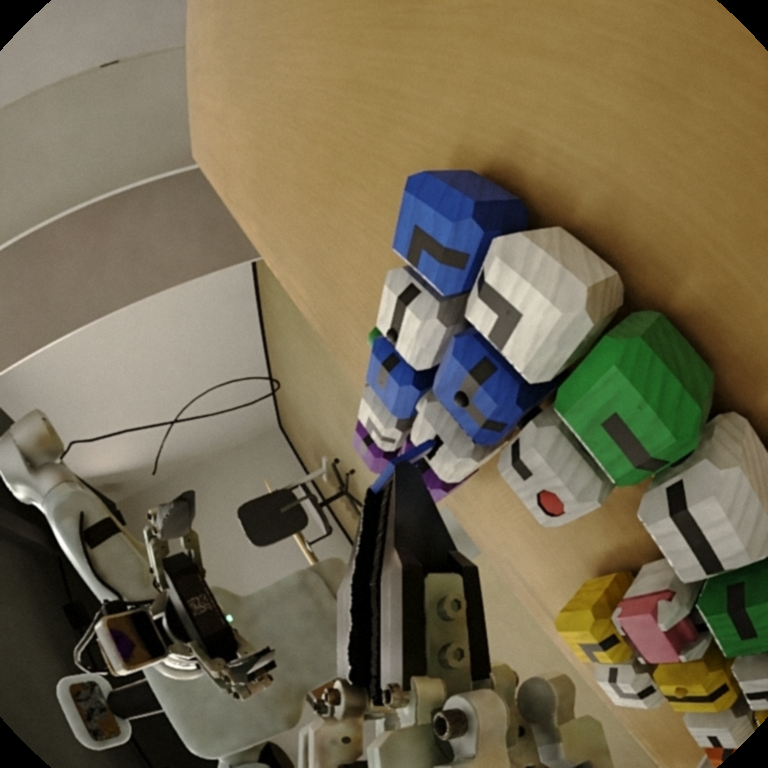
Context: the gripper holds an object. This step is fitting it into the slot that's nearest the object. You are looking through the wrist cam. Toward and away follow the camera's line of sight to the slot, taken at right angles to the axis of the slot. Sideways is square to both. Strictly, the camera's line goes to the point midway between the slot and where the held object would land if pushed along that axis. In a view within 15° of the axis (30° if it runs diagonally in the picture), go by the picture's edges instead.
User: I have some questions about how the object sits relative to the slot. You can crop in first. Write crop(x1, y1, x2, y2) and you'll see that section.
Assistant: crop(380, 410, 500, 530)
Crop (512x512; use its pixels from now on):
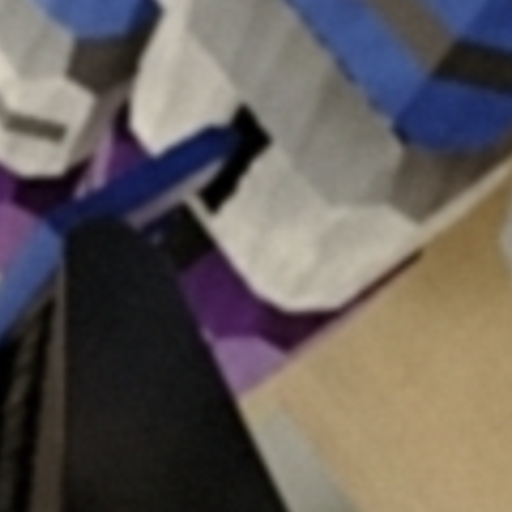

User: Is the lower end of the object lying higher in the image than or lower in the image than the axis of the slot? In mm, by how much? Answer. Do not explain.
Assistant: 0.1 mm higher

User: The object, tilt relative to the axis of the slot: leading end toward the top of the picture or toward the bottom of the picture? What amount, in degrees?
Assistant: 0°

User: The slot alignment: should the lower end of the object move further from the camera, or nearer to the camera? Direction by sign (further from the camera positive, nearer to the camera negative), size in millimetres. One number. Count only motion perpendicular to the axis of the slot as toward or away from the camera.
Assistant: 0.7

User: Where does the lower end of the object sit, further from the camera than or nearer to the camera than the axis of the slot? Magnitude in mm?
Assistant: 0.7 mm nearer

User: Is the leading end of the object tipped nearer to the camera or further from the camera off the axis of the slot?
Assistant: Further

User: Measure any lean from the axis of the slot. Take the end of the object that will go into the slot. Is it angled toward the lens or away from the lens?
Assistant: Away from the lens
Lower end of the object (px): (196, 180)
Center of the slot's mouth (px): (223, 164)
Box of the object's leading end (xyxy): [146, 115, 250, 240]
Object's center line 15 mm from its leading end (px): (76, 253)
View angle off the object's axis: 44°
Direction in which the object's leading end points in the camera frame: [0.68, -0.23, 0.70]
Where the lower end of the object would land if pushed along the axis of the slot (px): (225, 161)
